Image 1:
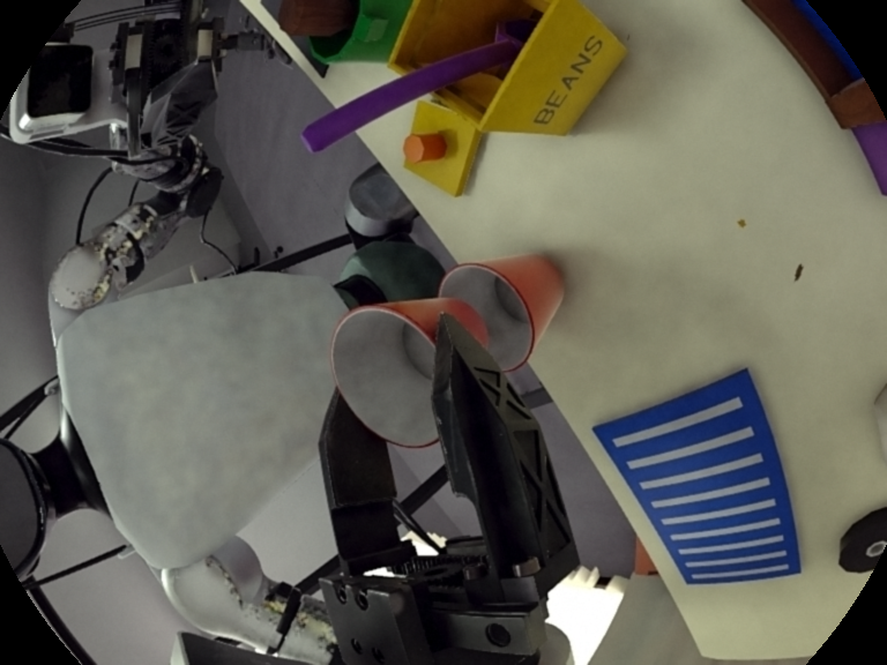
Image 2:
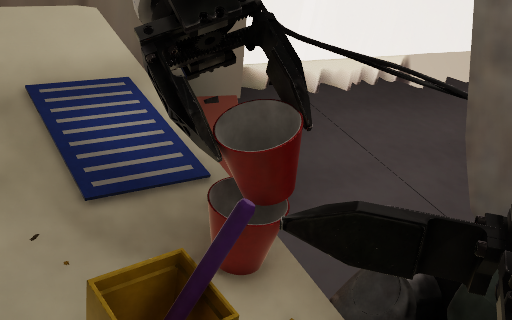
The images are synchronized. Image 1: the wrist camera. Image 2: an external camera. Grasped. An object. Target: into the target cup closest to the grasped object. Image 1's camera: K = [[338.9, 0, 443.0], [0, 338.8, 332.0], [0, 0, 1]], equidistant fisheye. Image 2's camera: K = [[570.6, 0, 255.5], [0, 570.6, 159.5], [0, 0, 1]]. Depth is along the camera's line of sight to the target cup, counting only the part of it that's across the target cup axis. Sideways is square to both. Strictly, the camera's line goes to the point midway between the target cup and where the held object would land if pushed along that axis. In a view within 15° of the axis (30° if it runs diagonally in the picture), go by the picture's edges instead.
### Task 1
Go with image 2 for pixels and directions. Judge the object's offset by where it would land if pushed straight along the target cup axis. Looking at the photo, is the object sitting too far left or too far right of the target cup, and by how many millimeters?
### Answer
Too far right, 10 mm

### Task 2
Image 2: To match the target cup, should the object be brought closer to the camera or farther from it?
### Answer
Closer

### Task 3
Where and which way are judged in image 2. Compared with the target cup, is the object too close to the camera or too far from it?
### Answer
Too far

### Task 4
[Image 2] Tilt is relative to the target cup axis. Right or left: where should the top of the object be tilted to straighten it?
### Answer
right

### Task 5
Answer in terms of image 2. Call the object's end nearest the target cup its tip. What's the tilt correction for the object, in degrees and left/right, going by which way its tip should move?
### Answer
16° left

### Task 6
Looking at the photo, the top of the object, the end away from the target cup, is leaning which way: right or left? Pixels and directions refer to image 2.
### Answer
left

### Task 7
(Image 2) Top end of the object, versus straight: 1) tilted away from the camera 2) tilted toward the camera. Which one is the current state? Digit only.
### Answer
2
